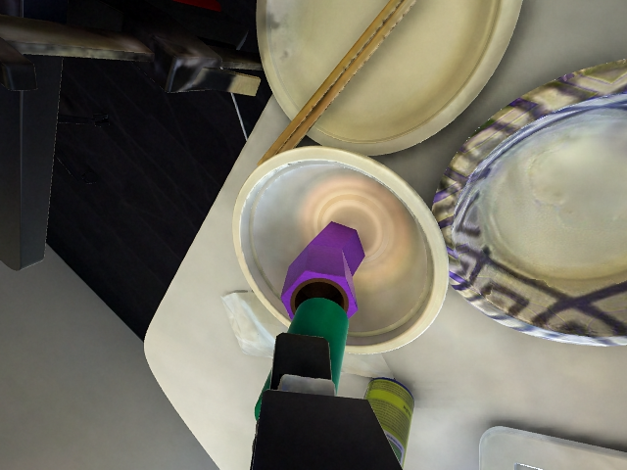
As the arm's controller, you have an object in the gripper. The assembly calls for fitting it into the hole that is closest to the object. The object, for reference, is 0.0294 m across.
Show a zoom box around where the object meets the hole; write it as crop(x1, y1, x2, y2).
crop(280, 260, 390, 370)
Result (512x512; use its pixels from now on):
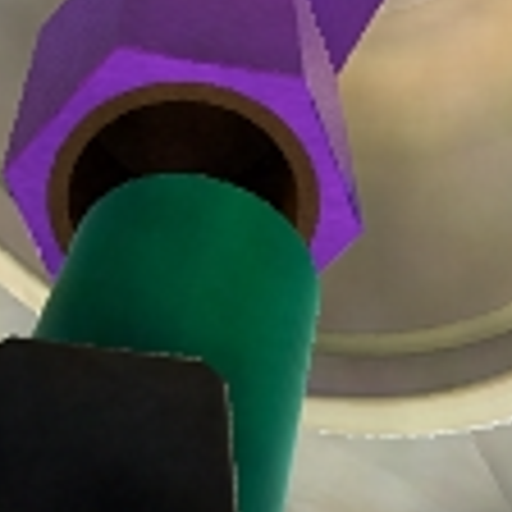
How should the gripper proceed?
Swing the object's tail end 10° to the right and 5° nearer to the camera, pivoting on its leading end. Shift the object 2 mm to the left and 3 mm further from the camera. Then push it straight in.
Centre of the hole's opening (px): [182, 203]
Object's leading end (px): [194, 277]
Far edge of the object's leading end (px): [192, 376]
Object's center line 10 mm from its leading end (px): [177, 336]
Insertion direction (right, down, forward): [0.04, -0.33, 0.94]
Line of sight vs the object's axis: 40°
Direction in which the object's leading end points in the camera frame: [0.21, -0.39, 0.90]
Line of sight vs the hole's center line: 32°
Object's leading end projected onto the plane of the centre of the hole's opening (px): [196, 187]
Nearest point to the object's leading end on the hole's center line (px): [179, 295]
